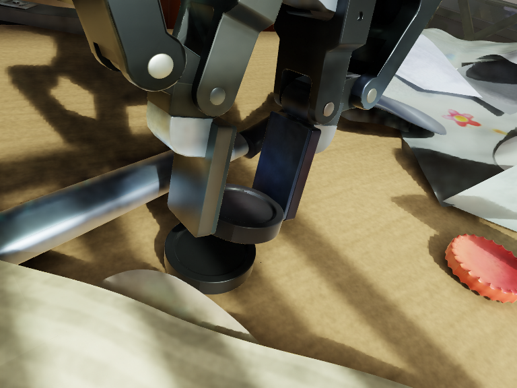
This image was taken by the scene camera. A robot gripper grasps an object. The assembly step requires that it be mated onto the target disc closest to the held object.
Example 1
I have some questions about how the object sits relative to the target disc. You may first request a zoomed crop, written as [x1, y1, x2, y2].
[60, 130, 300, 370]
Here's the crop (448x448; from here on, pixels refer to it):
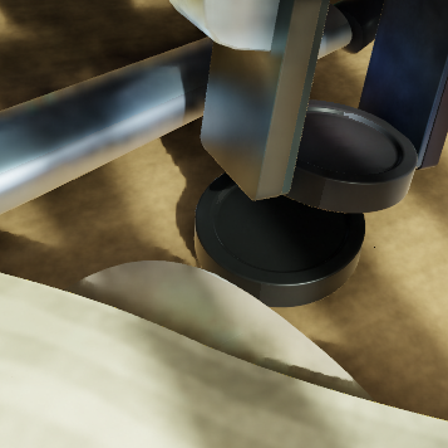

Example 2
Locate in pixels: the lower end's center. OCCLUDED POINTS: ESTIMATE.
[329, 166]

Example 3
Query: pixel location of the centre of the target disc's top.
[282, 215]

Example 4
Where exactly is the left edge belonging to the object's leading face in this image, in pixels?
[249, 148]

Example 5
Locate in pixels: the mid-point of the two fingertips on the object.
[321, 159]

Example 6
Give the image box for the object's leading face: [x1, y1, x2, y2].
[248, 126, 408, 214]

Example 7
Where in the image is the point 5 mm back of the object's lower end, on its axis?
[335, 143]

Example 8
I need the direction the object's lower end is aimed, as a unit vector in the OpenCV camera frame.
[-0.24, 0.88, 0.41]

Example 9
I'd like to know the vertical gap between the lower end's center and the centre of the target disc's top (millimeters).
6

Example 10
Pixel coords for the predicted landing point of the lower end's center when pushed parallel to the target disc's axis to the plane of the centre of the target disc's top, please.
[326, 187]

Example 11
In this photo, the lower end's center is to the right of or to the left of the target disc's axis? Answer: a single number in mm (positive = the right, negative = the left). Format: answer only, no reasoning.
7

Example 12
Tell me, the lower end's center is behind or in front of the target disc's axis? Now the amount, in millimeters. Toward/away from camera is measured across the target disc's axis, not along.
9 mm behind

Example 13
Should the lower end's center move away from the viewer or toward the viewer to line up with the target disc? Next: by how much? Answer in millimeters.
9 mm toward

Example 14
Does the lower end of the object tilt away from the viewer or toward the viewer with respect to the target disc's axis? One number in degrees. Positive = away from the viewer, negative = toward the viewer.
-12.7

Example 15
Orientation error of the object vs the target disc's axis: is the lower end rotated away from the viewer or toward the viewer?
Toward

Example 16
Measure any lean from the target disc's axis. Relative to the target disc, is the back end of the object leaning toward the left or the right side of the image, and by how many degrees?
Toward the right side, 4.1 degrees

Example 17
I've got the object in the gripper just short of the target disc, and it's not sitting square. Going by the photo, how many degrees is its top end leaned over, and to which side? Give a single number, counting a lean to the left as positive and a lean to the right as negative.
-4.1°
